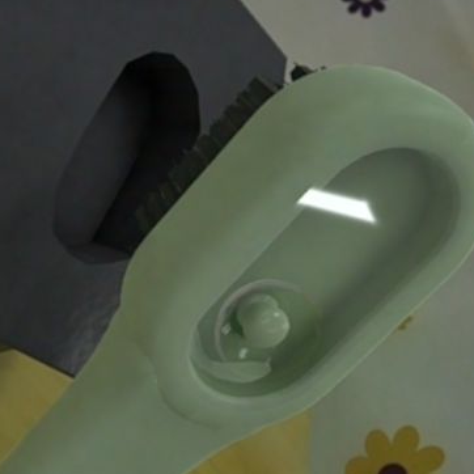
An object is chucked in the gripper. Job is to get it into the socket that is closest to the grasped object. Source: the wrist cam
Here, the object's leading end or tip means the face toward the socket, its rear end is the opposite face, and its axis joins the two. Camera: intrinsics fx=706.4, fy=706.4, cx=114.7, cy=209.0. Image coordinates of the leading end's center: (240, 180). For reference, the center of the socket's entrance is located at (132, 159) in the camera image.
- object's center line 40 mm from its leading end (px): (317, 282)
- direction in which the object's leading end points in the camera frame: [-0.15, -0.44, 0.89]
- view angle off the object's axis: 30 degrees
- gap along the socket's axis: 39.7 mm
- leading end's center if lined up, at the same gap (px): (249, 181)
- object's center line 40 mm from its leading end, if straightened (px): (421, 214)
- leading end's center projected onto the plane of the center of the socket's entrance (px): (123, 158)
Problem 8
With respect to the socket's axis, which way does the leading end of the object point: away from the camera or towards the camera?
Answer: away
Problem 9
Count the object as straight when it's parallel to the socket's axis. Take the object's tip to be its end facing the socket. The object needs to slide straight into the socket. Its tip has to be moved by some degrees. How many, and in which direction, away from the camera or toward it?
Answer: 24 degrees, toward the camera.
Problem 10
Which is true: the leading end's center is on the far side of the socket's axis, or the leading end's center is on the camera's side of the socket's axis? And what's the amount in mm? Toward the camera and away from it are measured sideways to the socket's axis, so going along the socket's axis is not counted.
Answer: camera's side, 3.0 mm
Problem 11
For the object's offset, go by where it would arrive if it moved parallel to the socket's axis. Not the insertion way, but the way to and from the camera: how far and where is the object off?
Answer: 3.0 mm too close to the camera
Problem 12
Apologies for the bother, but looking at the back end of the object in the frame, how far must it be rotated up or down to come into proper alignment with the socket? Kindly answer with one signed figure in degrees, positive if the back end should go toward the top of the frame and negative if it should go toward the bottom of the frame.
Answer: +20°
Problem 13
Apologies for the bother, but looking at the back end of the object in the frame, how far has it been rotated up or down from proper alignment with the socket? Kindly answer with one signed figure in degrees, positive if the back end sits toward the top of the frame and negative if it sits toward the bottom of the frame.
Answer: -20°
